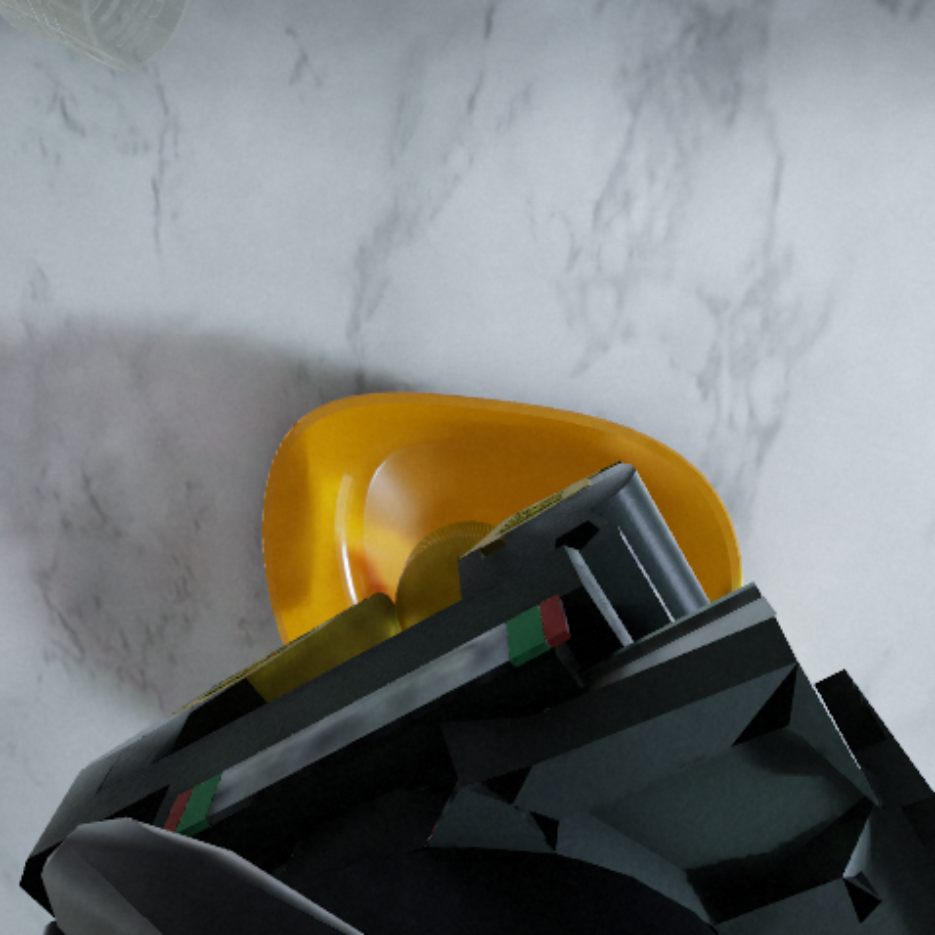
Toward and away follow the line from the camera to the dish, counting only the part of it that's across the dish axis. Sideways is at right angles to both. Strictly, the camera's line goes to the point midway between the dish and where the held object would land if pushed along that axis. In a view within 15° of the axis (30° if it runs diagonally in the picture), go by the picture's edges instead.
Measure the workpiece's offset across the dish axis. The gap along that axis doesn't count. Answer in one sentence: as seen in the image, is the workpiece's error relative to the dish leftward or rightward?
Its error is leftward.

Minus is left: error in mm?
-3.7 mm

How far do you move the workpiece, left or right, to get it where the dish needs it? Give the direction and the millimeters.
3.7 mm right

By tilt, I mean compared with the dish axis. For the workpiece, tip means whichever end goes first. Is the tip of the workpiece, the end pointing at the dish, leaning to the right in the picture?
No

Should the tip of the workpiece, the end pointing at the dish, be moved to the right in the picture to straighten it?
Yes

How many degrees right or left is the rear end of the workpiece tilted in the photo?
5° right.

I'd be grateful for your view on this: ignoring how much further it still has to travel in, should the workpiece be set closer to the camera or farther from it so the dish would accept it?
farther

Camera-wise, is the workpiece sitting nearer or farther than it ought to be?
nearer
